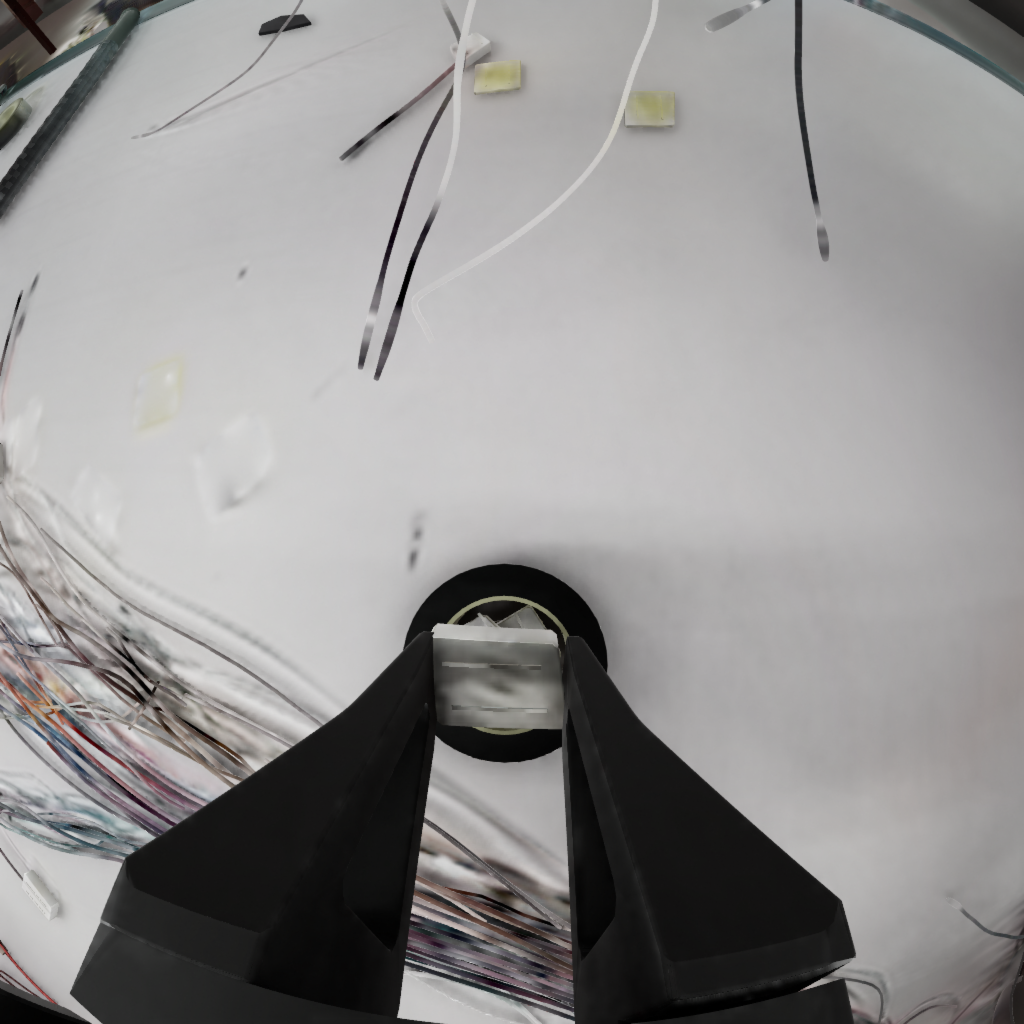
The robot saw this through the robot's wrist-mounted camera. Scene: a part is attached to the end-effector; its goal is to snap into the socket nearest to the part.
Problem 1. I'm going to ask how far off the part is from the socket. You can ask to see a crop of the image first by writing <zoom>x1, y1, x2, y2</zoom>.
<zoom>370, 520, 690, 840</zoom>
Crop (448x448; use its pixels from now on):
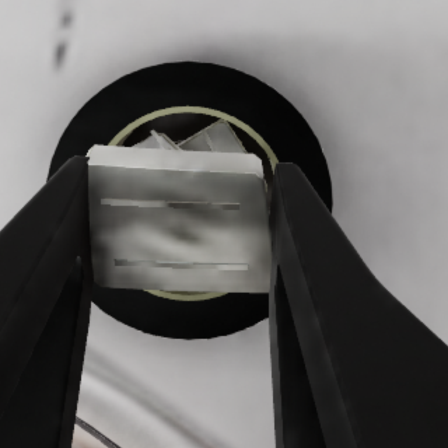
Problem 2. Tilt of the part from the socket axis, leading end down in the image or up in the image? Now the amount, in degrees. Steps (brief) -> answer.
Leading end at (183, 208)
10 mm back along its center line: (180, 237)
If it were straight, that would be at (180, 221)
The difference has a component of 16.7 px down in the image
At about 6.77 px/mm, that's 16.7 / 6.77 = 2.5 mm
Its tail end leans asin(2.5 / 10) = 14° that way, so its leading end points up in the image
So: Up, 14 deg
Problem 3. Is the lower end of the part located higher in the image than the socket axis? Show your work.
Leading end at (183, 208), socket at (187, 206)
Gap along the axis ≈ 29.7 mm
Pushed straight in, it lands at (190, 180)
Its miss has a component of 26.0 px up in the image
Scale that way ≈ 4.98 px/mm
Offset = 26.0 / 4.98 = 5.2 mm
So: Yes
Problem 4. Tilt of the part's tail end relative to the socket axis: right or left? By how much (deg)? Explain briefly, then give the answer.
Leading end at (183, 208)
10 mm back along its center line: (180, 237)
If it were straight, that would be at (180, 221)
The difference has a component of 0.0 px left
At about 7.06 px/mm, that's 0.0 / 7.06 = 0.0 mm
Its tail end leans asin(0.0 / 10) = 0° that way
So: 0 deg
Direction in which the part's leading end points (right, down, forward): [0.03, -0.14, 0.99]
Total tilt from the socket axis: 14 deg
